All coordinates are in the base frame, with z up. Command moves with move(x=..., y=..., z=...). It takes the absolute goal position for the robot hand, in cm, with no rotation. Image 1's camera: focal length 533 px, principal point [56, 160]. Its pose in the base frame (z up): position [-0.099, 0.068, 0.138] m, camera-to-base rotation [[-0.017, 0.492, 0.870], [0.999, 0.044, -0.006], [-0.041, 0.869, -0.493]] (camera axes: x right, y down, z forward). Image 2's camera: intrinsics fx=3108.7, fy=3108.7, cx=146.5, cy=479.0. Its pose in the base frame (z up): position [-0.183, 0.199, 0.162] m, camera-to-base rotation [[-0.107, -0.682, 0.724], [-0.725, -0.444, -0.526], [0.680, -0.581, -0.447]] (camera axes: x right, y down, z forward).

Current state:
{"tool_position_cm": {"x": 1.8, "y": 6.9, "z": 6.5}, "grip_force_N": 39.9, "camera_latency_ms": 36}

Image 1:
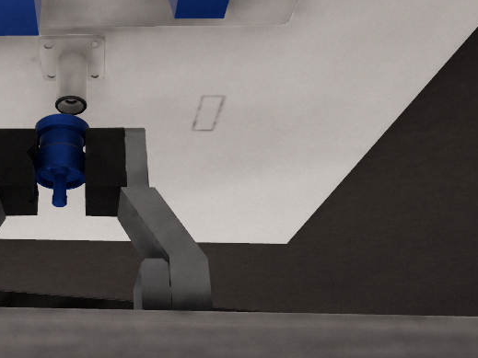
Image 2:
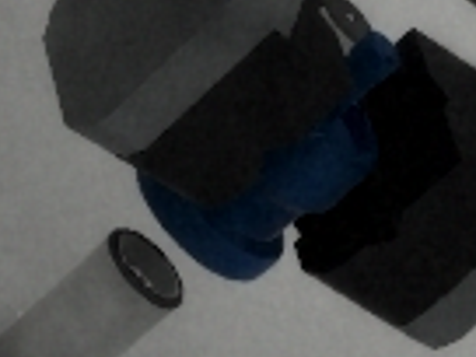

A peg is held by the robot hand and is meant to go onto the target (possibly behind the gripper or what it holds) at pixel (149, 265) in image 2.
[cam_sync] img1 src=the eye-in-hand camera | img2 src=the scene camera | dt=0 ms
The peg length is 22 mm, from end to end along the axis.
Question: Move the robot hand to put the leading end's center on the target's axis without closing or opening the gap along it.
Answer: move(x=1.4, y=7.1, z=6.5)
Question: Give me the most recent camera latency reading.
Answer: 36 ms
